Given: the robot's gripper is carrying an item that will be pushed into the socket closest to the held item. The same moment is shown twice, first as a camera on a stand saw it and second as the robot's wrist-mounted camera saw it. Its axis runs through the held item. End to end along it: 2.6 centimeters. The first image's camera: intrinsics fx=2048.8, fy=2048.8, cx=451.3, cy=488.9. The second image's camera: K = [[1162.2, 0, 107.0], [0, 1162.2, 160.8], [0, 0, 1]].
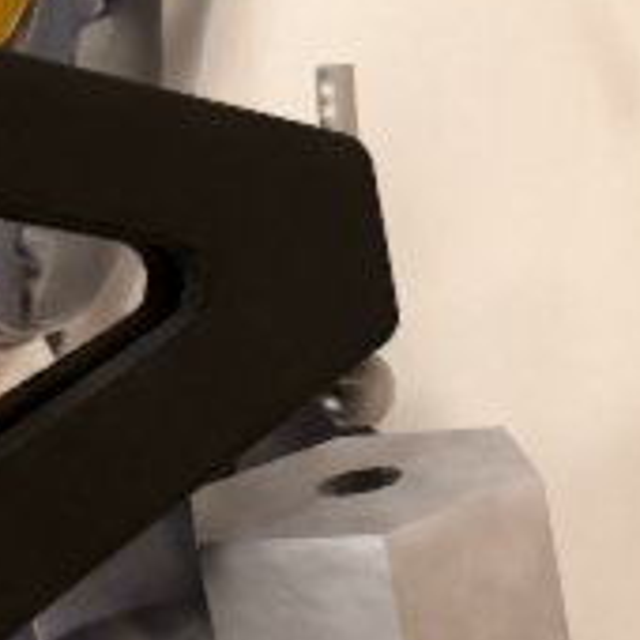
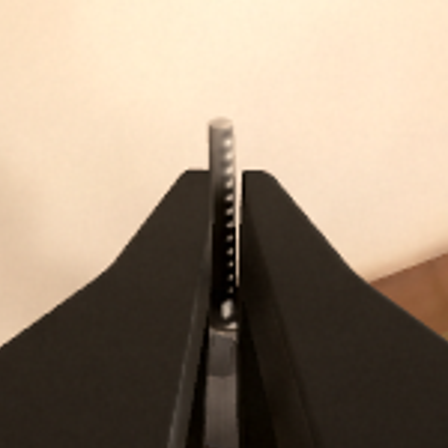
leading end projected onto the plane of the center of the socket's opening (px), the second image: (220, 351)
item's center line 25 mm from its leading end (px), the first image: (338, 78)
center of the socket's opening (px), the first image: (359, 481)
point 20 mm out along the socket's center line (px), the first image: (308, 216)
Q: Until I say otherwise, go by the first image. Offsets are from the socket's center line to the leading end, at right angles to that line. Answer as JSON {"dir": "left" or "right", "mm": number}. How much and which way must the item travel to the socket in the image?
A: {"dir": "left", "mm": 0.8}
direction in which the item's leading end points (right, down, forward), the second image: [0.04, 0.89, 0.46]
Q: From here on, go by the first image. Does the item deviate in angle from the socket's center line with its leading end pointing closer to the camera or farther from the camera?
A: closer
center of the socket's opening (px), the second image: (218, 356)
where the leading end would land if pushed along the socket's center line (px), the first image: (369, 479)
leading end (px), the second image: (224, 325)
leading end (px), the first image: (359, 424)
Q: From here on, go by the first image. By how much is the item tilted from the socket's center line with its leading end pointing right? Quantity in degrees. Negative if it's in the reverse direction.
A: -7
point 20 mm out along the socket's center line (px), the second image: (235, 226)
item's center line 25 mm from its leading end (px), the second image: (224, 130)
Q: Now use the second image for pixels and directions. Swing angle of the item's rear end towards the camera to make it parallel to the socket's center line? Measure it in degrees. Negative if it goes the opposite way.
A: 9
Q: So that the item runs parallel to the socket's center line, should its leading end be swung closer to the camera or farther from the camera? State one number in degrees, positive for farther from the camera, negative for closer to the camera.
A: 9
